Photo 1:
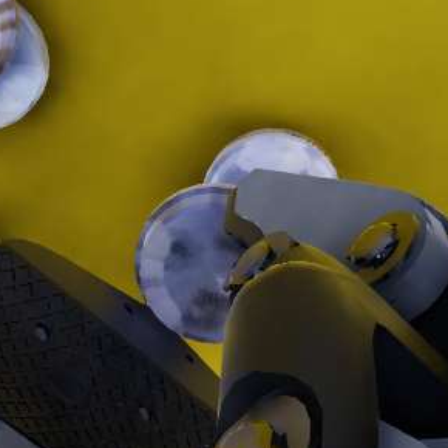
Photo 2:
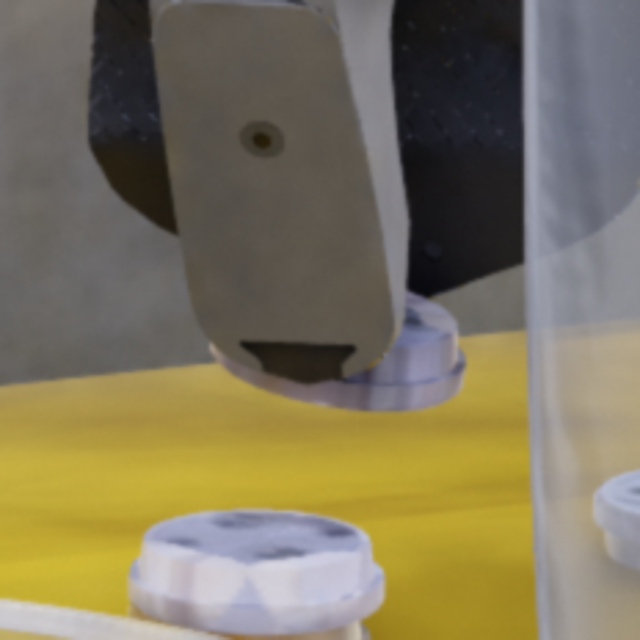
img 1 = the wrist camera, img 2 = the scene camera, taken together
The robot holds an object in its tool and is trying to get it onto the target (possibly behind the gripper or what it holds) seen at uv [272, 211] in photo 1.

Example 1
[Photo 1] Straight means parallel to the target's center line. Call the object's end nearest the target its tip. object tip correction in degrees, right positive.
-4
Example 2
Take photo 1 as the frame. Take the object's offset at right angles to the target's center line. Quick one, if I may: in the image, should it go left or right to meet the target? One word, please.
right
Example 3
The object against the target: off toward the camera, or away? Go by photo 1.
away
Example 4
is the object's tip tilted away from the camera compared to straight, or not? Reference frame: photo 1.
yes
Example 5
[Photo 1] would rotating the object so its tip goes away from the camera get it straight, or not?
no
